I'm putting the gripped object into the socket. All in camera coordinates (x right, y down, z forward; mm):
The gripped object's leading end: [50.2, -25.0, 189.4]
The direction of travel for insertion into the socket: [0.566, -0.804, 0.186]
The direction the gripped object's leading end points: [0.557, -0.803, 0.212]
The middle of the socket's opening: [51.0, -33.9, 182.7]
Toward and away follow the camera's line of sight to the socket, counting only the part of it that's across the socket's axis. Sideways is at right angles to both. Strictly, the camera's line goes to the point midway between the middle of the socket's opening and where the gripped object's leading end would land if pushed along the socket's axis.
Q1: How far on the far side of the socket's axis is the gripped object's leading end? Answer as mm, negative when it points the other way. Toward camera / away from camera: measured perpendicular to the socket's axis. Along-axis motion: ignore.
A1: 9
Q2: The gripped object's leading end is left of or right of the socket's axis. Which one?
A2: right
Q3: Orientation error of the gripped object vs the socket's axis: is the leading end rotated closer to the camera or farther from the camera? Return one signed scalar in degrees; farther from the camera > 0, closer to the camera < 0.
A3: 1
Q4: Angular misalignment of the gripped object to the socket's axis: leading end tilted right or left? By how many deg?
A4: 1° left
